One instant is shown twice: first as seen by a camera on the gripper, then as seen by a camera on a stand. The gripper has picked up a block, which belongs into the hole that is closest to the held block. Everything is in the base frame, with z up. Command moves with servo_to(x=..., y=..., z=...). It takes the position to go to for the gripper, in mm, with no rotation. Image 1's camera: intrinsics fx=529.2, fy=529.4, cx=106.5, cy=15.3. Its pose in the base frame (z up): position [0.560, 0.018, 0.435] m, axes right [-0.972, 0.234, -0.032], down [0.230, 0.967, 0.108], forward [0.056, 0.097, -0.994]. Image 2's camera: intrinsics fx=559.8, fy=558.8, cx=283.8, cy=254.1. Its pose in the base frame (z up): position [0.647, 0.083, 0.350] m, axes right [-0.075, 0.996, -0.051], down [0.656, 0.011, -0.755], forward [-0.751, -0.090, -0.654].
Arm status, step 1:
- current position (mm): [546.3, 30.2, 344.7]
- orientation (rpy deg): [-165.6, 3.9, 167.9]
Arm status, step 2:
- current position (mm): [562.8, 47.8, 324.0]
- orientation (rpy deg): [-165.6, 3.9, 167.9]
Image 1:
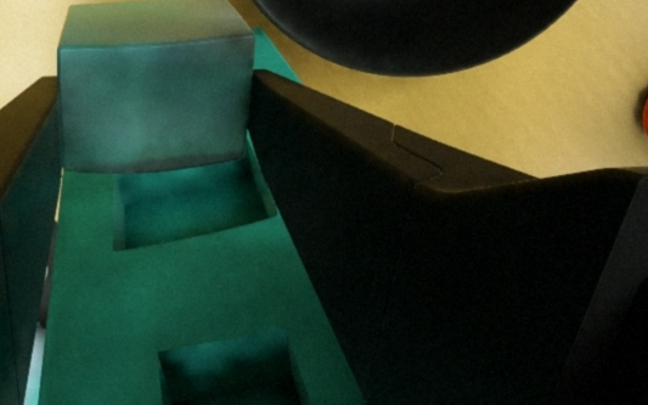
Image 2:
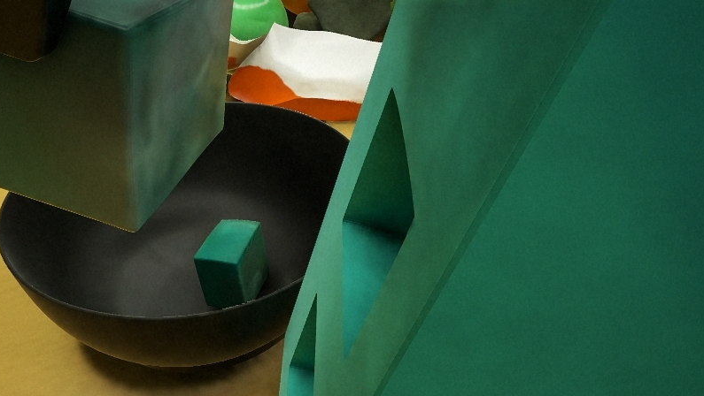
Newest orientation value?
[-165.6, 3.9, 167.9]
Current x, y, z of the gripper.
[562.8, 47.8, 324.0]
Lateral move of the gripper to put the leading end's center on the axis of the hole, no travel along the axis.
servo_to(x=556.6, y=42.4, z=303.5)
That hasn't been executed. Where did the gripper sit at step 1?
[546.3, 30.2, 344.7]
